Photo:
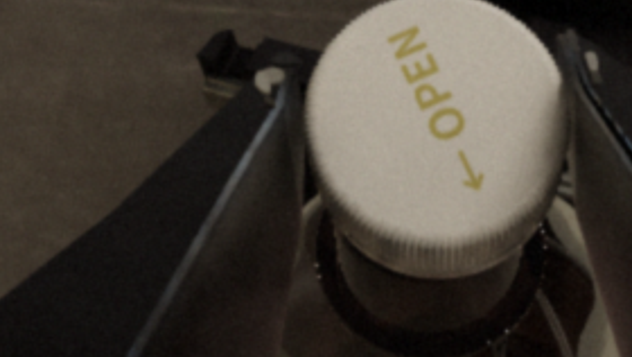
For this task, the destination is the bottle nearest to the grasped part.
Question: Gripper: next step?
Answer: Swing the grasped part's rear end 14 degrees away from the viewer, pivoting on its bottom. Shift the grasped part 1.6 mm to the left and 1.8 mm toward the viewer. Then push it straight on.
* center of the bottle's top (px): [425, 188]
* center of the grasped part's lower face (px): [437, 151]
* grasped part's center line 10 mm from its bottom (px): [436, 124]
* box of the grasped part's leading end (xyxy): [316, 39, 558, 279]
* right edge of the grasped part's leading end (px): [558, 146]
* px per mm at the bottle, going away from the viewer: 7.2
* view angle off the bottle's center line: 30 degrees
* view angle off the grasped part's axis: 18 degrees
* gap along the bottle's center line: 5.5 mm
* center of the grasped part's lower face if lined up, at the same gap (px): [424, 165]
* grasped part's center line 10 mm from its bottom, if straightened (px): [434, 104]
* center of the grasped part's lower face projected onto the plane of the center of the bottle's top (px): [438, 175]
